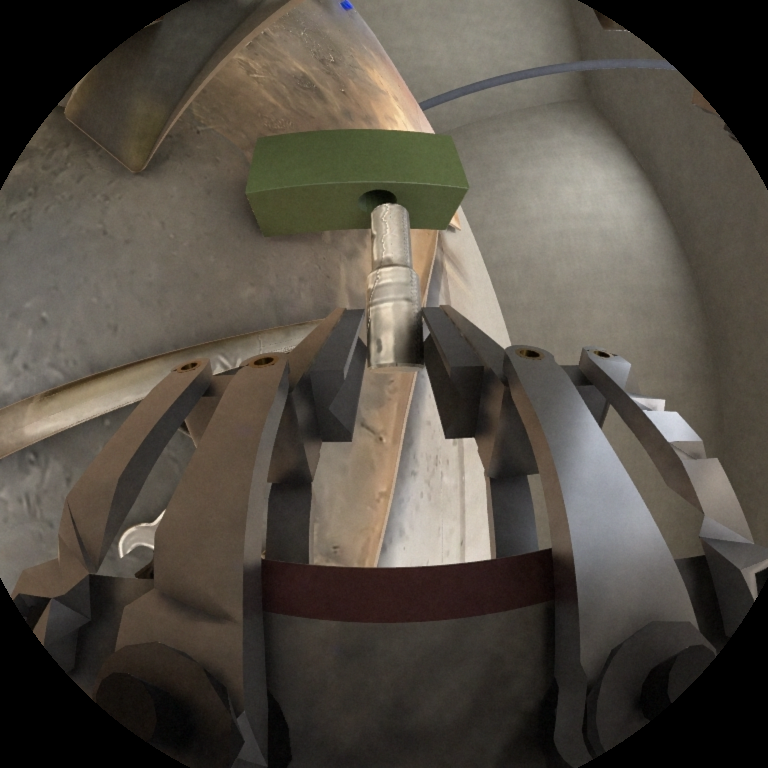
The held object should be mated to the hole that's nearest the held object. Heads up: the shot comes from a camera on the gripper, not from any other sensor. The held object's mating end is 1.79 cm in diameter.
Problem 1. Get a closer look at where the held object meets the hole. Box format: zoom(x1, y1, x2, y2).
zoom(270, 170, 490, 390)
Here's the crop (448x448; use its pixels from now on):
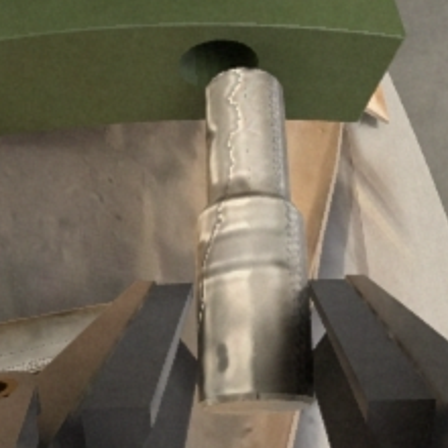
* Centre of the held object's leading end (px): (243, 90)
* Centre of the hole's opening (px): (218, 65)
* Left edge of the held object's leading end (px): (205, 92)
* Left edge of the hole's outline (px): (178, 70)
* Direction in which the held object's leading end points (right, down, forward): [-0.03, -1.00, 0.09]
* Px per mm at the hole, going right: 4.2
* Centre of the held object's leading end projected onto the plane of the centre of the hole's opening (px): (240, 63)
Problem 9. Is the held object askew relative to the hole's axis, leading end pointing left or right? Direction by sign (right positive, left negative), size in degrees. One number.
4
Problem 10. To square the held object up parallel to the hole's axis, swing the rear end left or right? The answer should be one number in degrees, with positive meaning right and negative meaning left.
4
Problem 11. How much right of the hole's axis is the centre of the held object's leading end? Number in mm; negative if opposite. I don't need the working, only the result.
5.2
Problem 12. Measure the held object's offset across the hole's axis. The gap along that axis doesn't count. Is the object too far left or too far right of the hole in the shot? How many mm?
Right, 5.2 mm
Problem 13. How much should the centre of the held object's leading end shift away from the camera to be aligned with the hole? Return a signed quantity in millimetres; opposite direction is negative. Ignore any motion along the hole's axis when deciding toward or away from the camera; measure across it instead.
-0.4
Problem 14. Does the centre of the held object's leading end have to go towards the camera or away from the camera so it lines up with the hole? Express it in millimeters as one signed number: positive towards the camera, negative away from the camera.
0.4
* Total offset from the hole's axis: 5.2 mm
